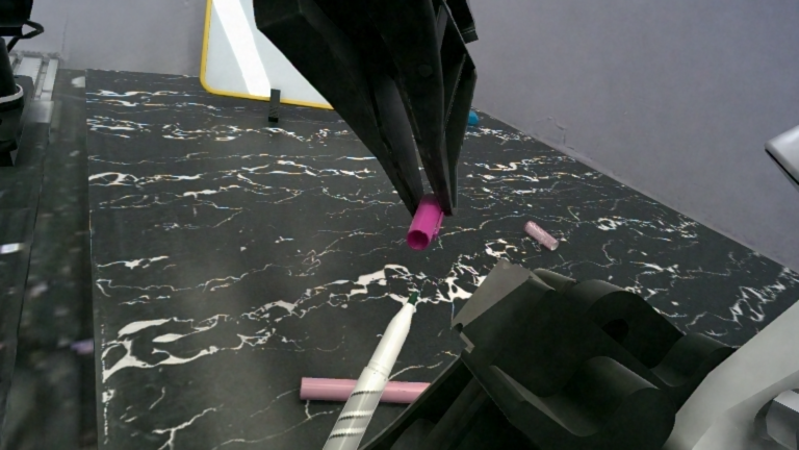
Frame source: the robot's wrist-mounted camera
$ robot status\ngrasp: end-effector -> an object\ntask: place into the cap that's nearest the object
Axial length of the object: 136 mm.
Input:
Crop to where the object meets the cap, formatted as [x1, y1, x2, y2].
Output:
[300, 180, 500, 380]
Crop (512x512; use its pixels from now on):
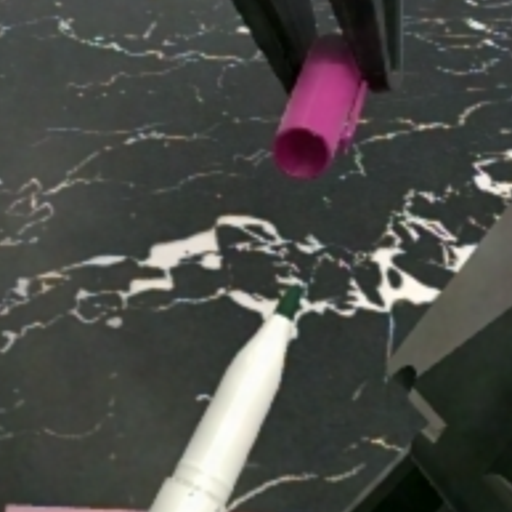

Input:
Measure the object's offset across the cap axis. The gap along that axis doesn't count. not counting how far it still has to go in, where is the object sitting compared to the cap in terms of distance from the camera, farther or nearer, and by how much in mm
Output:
farther, 8.1 mm

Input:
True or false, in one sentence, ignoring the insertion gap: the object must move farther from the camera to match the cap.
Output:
False, it must not move farther from the camera.

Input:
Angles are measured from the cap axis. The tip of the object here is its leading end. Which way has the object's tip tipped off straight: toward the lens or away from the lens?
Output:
Toward the lens, by 28°.

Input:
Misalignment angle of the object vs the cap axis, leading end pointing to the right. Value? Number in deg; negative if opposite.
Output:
+7

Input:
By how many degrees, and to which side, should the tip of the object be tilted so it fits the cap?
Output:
7° to the left
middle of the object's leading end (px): (298, 284)
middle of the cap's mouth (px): (301, 153)
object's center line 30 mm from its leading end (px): (215, 456)
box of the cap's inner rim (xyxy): [275, 130, 327, 176]
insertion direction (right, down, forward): [0.22, -0.46, 0.86]
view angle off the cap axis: 31 deg
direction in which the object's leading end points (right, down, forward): [0.43, -0.75, 0.50]
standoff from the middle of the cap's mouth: 24.5 mm
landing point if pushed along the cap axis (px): (324, 202)
